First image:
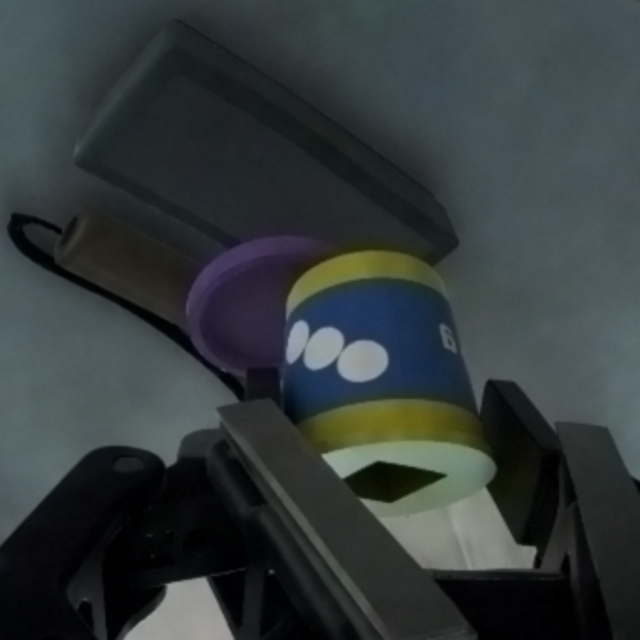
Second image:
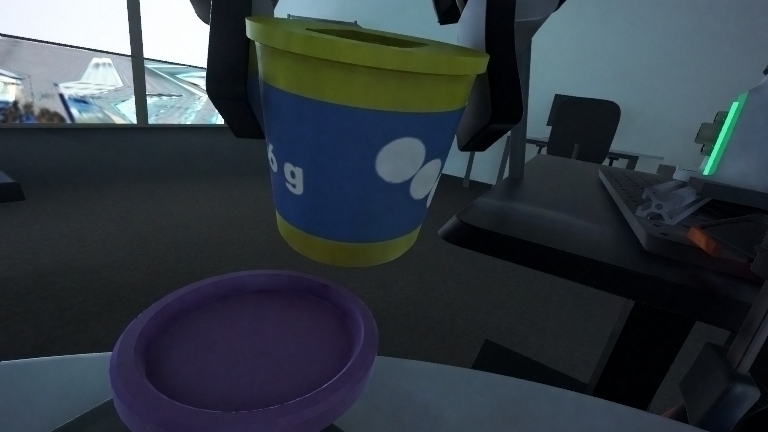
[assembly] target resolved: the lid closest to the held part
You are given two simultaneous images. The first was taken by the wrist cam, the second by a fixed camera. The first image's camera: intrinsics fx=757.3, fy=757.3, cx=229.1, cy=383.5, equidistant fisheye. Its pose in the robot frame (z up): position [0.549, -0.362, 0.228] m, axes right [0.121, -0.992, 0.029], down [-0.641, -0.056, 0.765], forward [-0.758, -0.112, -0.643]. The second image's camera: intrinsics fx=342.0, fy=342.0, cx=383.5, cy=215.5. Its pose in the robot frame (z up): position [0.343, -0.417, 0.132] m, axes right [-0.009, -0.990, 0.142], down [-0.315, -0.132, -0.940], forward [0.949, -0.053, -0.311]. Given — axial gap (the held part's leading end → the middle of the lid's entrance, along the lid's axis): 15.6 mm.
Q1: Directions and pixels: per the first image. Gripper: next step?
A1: Tilt the held part's back end 4° to the right and 12° toward the viewer, pivoting on its leading end. Shift the held part 22.5 mm to the left and 19.8 mm away from the viewer. Then guide it straight in.
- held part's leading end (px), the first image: [365, 296]
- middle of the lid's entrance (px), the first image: [280, 321]
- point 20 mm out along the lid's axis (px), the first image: [286, 377]
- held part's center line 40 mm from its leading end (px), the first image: [381, 452]
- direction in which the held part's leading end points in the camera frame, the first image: [0.00, -0.89, 0.46]
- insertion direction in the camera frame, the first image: [-0.03, -0.77, 0.64]
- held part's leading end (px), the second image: [349, 224]
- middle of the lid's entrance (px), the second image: [261, 323]
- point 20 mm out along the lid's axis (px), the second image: [264, 238]
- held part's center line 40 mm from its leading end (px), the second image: [366, 70]
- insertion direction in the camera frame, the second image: [-0.14, 0.94, 0.31]
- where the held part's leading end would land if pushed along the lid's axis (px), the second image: [343, 274]
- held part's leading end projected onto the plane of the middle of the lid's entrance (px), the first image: [356, 254]

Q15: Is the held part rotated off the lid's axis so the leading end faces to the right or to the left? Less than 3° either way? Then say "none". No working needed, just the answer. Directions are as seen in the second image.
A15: none

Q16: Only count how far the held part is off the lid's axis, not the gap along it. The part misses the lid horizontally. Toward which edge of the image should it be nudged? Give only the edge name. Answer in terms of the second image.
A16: left

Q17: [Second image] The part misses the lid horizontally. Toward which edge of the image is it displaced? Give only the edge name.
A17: right
